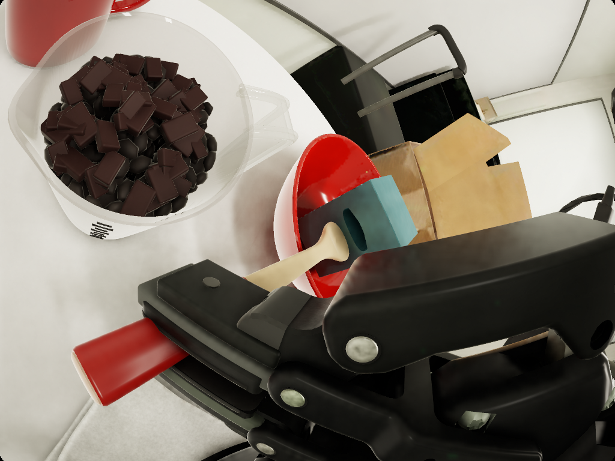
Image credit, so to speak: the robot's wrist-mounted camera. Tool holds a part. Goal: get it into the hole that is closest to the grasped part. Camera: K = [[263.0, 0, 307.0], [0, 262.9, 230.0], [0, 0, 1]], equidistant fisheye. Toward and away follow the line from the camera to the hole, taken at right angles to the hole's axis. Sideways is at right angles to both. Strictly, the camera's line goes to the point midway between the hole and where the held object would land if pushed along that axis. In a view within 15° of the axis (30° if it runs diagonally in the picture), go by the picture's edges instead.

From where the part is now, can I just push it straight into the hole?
No. Tilt the part's tail end 14° away from the viewer, pivoting on its leading end. Shift the part 13 mm toward the viewer. Then slide it straight in.
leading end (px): [343, 237]
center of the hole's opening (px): [355, 229]
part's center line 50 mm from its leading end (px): [318, 252]
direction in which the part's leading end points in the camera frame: [0.42, -0.15, 0.90]
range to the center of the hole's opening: 19.5 cm
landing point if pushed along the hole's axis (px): [343, 237]
